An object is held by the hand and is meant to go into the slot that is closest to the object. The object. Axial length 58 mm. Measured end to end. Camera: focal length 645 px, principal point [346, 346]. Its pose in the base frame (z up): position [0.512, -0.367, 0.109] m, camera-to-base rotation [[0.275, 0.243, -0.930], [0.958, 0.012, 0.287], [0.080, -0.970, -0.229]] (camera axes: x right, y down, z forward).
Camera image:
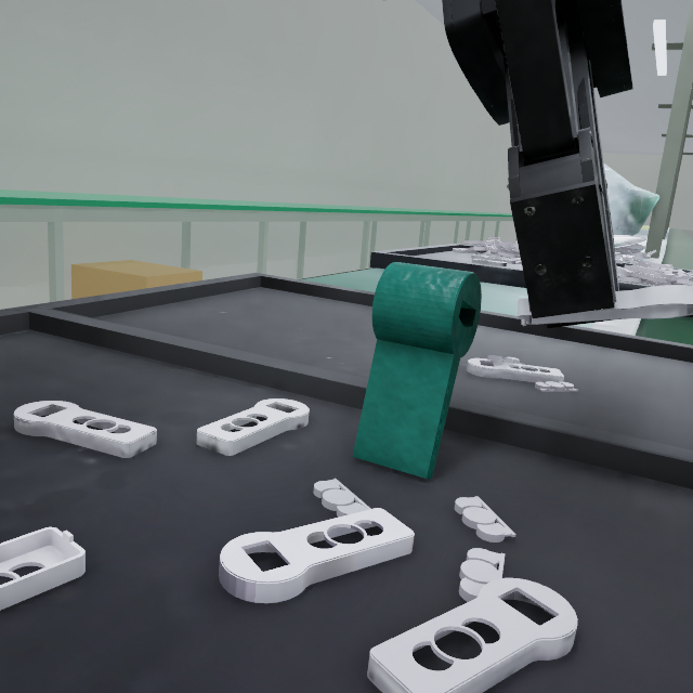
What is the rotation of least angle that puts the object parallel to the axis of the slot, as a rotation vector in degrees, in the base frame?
[-9, 9, -3]
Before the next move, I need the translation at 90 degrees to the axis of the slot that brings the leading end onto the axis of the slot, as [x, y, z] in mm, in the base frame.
[-0.9, 0.9, -4.0]
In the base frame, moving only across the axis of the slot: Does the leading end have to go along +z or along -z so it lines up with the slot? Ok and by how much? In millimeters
-z, 4 mm
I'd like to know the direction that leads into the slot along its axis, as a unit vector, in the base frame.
[-0.71, -0.70, 0.00]
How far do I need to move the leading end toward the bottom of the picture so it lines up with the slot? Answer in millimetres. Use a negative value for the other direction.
4
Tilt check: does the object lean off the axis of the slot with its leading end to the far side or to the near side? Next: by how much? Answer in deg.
Near side, 1 degree
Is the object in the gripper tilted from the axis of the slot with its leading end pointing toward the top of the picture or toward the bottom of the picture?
Down
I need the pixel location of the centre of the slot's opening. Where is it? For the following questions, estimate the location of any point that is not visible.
[467, 315]
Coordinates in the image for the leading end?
[522, 314]
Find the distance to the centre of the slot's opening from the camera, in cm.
25.0 cm
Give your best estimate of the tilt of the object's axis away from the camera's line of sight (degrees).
79 degrees
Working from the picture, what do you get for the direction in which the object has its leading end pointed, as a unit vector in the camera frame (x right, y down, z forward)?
[-0.89, 0.05, 0.45]
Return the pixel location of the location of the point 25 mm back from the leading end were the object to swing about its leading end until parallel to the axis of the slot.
[594, 326]
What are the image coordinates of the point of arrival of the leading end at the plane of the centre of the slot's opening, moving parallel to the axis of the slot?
[467, 306]
